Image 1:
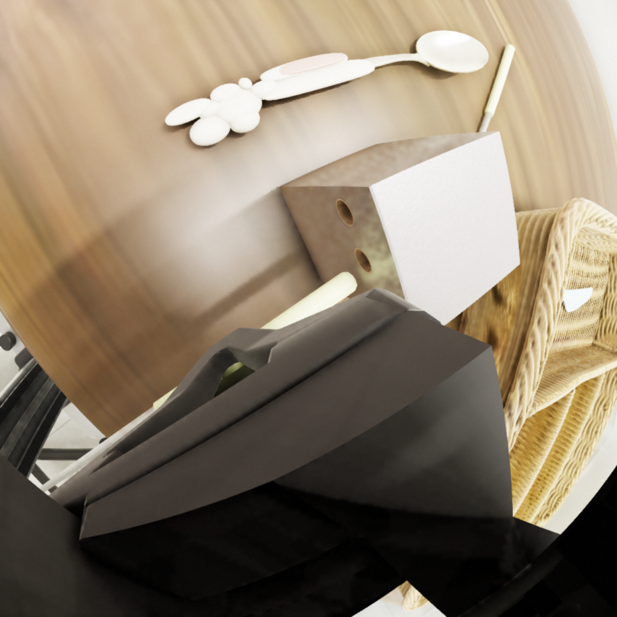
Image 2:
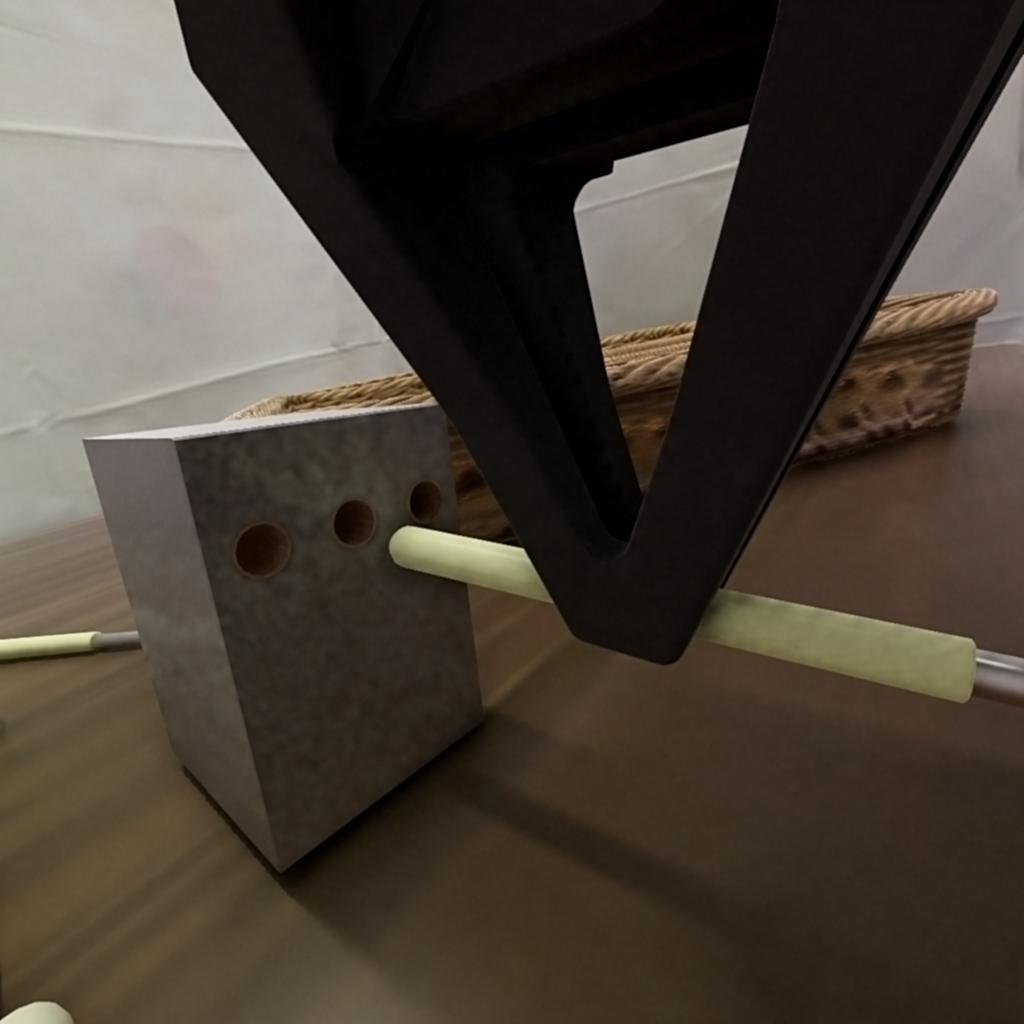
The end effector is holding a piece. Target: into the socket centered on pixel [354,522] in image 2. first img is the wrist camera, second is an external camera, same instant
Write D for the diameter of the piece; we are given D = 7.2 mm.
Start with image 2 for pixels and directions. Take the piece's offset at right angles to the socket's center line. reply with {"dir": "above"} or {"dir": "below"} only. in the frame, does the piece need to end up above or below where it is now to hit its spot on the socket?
{"dir": "above"}
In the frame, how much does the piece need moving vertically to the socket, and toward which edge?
2.3 mm, toward the top edge
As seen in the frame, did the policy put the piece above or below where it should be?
Below
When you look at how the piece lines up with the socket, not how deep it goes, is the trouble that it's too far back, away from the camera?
Yes
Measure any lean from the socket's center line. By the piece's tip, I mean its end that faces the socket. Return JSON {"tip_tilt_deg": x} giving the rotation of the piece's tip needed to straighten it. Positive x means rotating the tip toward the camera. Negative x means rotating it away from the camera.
{"tip_tilt_deg": -6}
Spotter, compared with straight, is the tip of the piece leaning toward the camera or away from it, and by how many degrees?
Toward the camera, 6°
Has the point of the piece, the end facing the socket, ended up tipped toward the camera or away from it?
Toward the camera
